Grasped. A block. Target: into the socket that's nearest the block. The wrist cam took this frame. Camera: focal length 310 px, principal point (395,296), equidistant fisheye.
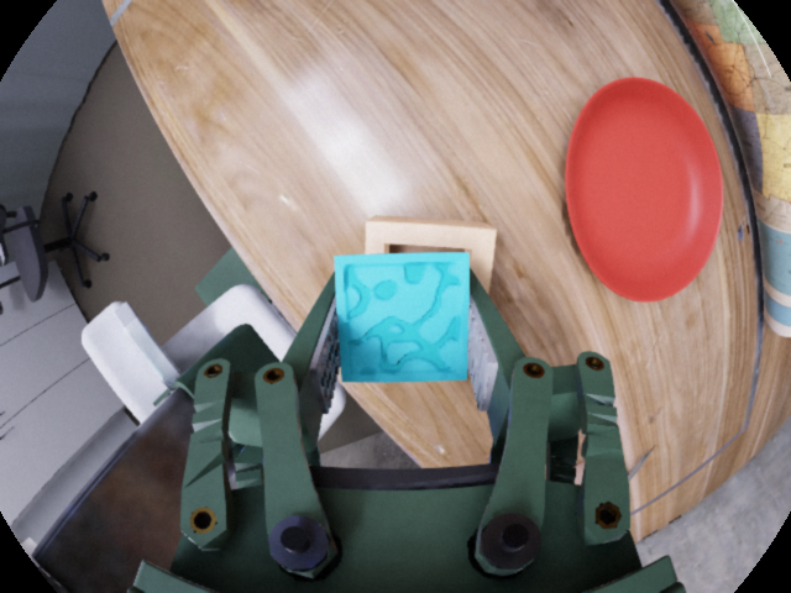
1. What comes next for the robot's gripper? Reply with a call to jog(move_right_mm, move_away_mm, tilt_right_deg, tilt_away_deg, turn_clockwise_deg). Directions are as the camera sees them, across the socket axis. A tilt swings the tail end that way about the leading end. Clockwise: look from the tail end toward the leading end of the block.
jog(12.2, 1.3, -3, 12, 4)

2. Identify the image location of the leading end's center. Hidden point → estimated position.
(403,300)

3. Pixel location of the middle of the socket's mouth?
(425,287)

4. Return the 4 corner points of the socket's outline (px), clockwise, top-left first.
(384,243), (472,249), (462,328), (382,323)

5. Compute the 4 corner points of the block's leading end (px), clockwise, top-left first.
(354,254), (449,252), (449,343), (358,345)

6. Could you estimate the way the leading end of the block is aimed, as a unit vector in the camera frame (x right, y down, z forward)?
[0.02, -0.14, 0.99]

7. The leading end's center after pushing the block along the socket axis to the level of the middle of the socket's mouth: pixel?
(406,284)
